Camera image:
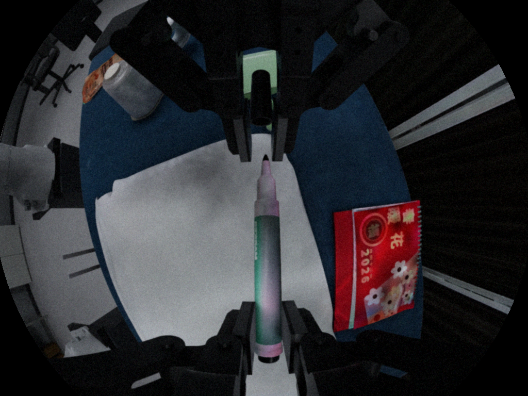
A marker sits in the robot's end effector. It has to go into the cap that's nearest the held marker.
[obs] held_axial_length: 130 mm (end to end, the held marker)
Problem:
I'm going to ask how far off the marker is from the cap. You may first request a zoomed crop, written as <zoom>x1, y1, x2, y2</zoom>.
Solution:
<zoom>230, 110, 330, 210</zoom>
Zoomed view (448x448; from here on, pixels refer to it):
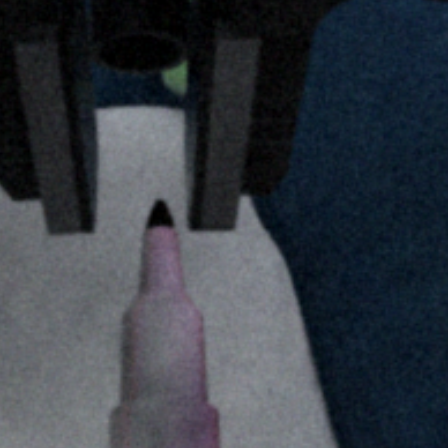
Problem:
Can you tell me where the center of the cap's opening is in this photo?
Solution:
(139, 53)
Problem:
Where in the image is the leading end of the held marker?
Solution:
(159, 202)
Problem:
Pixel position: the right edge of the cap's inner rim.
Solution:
(180, 53)
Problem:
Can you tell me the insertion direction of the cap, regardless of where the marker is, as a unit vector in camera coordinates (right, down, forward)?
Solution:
[-0.01, -1.00, 0.06]
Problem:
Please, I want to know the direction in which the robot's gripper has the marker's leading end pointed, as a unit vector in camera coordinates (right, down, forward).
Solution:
[-0.01, -0.93, 0.35]
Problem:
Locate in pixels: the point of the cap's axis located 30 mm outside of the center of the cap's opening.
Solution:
(141, 241)
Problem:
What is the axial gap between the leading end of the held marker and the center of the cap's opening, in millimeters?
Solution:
22.4
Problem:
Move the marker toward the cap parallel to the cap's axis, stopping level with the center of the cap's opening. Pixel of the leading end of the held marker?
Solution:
(158, 69)
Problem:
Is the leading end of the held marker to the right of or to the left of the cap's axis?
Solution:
right
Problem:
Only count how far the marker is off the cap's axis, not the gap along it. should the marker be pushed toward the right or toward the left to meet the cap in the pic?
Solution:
toward the left
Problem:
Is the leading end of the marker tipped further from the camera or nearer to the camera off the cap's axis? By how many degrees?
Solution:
18° further
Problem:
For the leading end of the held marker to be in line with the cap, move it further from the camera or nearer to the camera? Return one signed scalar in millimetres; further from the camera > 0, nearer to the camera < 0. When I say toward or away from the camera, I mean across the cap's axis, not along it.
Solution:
-5.8
